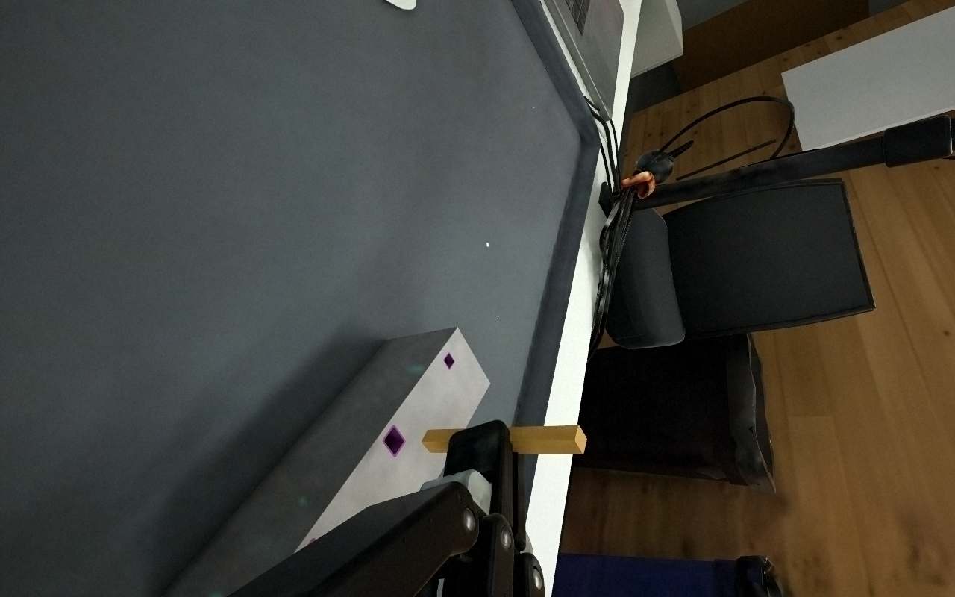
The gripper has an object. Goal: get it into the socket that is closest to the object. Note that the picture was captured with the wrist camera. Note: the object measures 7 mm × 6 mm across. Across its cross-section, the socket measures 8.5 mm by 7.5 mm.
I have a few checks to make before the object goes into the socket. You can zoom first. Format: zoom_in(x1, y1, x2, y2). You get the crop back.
zoom_in(360, 390, 460, 490)
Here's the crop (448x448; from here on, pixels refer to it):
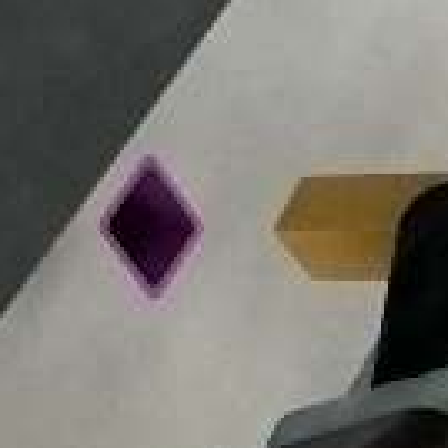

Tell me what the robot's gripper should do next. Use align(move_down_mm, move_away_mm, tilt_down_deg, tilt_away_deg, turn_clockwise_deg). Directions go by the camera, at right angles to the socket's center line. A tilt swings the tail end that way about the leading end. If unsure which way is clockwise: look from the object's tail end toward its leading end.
align(-0.1, 0.2, 0, 0, 5)
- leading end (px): (309, 228)
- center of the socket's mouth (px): (152, 226)
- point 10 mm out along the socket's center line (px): (230, 226)
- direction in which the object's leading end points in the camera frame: [-0.80, 0.18, 0.57]

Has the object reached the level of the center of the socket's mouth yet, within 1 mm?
no
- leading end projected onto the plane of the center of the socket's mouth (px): (150, 228)
